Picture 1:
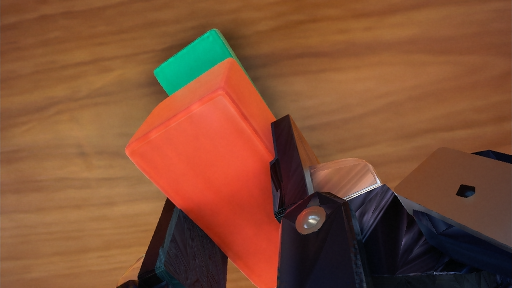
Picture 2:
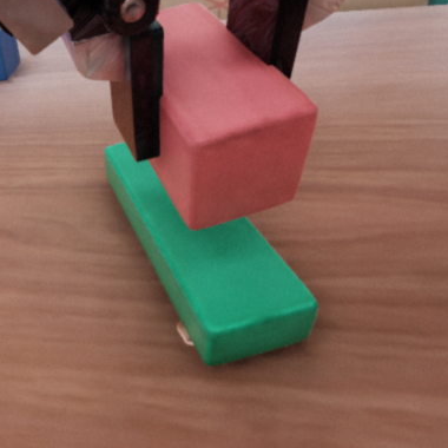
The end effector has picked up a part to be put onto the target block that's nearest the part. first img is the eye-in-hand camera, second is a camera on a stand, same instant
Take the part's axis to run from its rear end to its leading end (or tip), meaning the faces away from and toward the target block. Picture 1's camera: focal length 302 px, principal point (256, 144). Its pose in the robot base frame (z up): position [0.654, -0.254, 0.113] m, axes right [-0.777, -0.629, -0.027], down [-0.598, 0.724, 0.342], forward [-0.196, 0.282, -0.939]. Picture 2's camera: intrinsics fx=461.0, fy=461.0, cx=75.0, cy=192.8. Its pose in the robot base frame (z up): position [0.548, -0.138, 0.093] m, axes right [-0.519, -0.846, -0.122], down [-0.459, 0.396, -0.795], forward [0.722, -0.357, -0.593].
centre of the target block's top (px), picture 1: (249, 149)
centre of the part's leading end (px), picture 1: (248, 153)
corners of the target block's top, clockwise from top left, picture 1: (149, 71), (213, 26), (335, 216), (277, 245)
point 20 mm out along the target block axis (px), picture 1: (246, 171)
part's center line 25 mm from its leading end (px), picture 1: (246, 201)
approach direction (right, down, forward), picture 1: [0.03, -0.34, 0.94]
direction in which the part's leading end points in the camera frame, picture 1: [0.00, -0.48, 0.88]
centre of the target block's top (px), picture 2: (186, 205)
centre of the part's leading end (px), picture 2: (192, 147)
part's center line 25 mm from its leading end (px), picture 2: (195, 73)
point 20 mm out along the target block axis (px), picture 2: (188, 150)
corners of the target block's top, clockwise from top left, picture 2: (102, 145), (173, 129), (325, 303), (209, 335)
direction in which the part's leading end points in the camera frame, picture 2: [0.15, 0.69, 0.71]
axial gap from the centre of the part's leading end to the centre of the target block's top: 18 mm
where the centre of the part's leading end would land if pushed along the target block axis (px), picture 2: (191, 194)
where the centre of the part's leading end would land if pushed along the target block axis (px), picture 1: (250, 136)

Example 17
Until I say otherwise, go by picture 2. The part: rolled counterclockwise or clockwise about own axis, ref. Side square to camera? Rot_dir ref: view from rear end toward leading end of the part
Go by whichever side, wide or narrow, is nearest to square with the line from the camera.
counterclockwise

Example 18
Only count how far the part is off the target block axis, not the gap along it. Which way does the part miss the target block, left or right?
right

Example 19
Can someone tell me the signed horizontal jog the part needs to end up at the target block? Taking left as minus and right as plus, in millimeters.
-1 mm

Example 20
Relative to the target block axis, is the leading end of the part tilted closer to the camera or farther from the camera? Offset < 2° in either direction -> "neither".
farther

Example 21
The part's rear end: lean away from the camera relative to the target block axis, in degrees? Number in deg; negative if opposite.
-9

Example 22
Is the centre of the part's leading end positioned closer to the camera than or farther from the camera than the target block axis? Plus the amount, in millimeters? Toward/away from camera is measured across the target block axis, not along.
farther, 6 mm

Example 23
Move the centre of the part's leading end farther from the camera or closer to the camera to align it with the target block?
closer

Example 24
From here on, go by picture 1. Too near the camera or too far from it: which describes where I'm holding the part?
Too near the camera.
